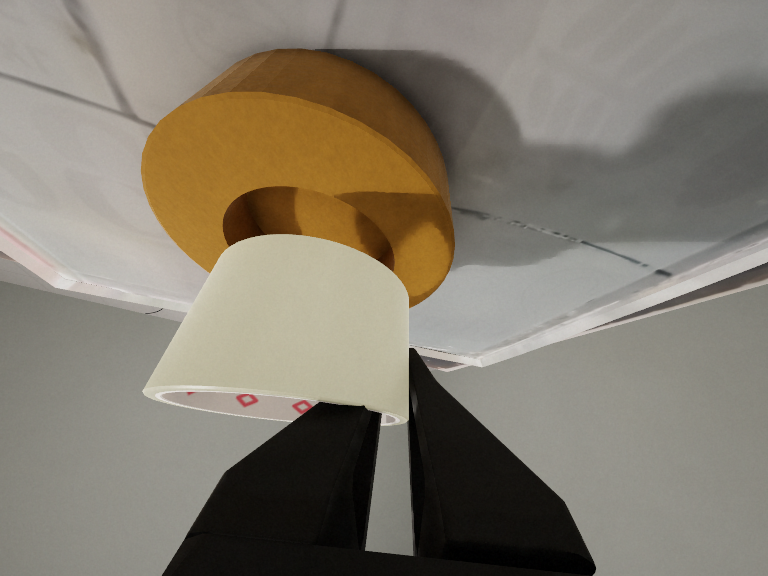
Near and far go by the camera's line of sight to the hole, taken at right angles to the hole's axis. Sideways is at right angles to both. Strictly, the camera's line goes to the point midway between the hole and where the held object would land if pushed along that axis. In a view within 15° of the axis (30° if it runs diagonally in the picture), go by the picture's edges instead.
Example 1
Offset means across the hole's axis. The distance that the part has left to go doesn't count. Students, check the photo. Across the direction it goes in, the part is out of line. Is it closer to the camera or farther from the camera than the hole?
Closer
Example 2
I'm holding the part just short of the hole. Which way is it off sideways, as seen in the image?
Right.
